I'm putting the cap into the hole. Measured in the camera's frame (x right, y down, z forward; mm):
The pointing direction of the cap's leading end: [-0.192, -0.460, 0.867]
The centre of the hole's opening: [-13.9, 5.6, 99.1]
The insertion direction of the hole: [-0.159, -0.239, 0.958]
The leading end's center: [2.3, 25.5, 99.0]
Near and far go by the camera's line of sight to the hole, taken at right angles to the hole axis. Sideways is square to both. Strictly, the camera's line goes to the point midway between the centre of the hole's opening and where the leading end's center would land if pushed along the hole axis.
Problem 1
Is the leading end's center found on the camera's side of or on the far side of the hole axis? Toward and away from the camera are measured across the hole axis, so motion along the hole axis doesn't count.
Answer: far side
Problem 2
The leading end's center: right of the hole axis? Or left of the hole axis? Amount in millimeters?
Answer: 11 mm right
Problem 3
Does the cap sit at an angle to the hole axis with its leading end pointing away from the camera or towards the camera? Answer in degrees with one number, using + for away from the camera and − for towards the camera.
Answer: -14
